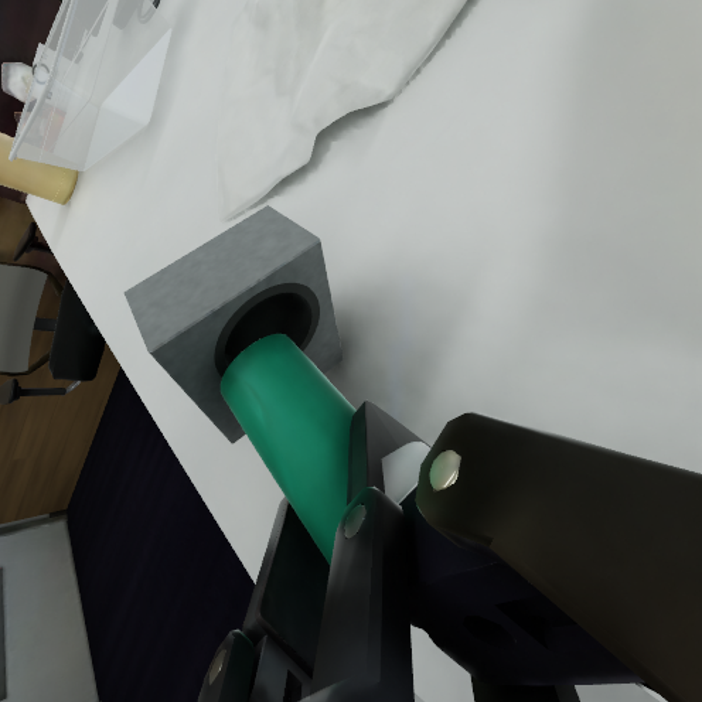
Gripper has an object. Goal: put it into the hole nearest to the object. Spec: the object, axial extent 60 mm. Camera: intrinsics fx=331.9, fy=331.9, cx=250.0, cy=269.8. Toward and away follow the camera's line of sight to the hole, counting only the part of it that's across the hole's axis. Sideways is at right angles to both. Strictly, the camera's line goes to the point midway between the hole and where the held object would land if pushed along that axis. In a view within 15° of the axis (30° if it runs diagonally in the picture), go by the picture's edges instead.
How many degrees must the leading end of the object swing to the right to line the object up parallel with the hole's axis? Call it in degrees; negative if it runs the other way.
1

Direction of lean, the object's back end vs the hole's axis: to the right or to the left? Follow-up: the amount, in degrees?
1 degree right

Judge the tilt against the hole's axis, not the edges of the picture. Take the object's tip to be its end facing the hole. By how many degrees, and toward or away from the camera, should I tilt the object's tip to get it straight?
8 degrees, away from the camera.

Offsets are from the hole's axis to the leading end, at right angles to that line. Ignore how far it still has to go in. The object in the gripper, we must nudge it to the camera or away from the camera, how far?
To the camera, 4.4 mm.

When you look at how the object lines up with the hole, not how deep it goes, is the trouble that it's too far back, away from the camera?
Yes

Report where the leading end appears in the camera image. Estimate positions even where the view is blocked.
(257, 365)

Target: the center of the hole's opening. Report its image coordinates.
(271, 337)

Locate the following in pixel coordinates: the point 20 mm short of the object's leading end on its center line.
(292, 412)

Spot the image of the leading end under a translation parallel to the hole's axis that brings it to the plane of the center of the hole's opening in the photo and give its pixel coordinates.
(253, 361)

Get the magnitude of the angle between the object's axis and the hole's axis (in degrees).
8
